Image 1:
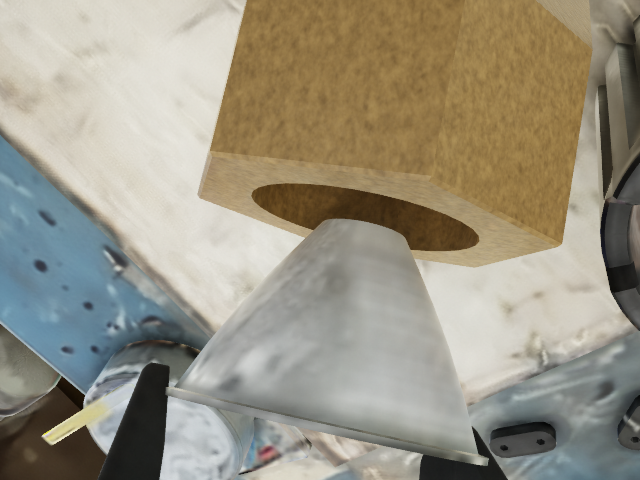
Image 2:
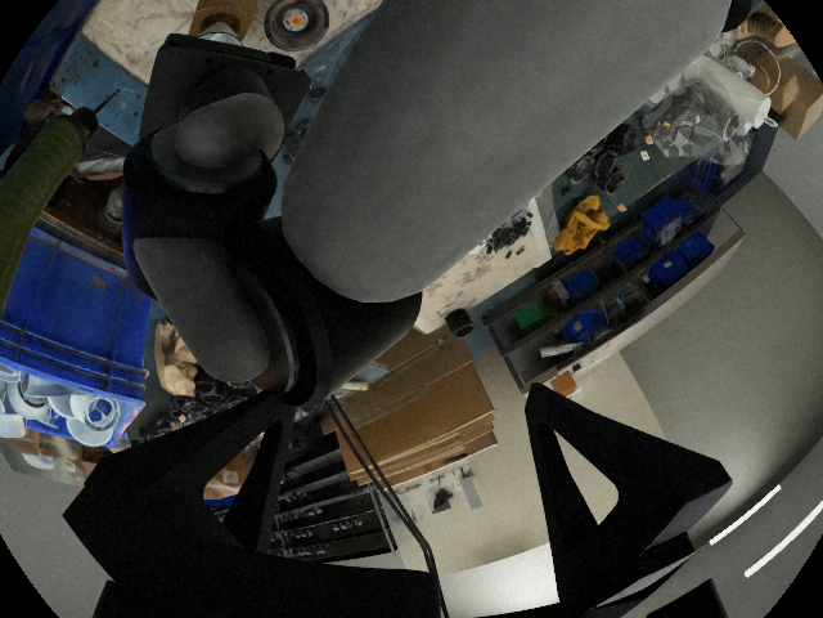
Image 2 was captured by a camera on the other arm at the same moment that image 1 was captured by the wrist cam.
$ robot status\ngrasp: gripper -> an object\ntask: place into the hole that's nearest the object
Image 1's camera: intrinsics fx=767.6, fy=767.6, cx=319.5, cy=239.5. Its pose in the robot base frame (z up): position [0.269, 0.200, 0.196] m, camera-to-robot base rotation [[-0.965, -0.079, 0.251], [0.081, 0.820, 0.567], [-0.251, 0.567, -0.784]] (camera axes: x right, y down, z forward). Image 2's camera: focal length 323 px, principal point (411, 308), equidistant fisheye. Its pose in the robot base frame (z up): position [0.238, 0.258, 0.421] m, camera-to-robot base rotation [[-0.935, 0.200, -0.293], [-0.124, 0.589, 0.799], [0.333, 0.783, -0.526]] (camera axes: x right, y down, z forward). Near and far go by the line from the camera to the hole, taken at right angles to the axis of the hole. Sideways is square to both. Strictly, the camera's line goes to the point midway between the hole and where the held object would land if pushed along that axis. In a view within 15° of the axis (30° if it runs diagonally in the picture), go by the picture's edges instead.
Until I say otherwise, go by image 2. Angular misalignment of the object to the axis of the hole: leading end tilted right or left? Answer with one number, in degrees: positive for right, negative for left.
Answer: 0
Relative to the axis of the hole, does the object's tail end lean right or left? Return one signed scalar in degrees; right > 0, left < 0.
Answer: 0
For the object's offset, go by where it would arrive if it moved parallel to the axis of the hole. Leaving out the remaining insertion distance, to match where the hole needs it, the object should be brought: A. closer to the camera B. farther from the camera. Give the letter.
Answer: B
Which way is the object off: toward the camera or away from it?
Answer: Toward the camera, 2 mm.
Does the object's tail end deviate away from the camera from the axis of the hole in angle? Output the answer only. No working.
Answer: No
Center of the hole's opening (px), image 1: (363, 220)
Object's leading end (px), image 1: (363, 232)
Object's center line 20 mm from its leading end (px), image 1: (337, 356)
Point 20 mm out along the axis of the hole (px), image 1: (338, 342)
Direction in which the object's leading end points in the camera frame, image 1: [0.21, -0.95, 0.21]
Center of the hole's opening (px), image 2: (220, 26)
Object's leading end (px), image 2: (220, 27)
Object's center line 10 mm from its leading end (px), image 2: (218, 34)
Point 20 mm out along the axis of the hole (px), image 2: (216, 42)
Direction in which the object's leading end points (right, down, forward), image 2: [-0.10, -0.99, -0.09]
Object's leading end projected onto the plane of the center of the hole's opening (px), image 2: (220, 25)
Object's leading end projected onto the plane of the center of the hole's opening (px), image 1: (366, 219)
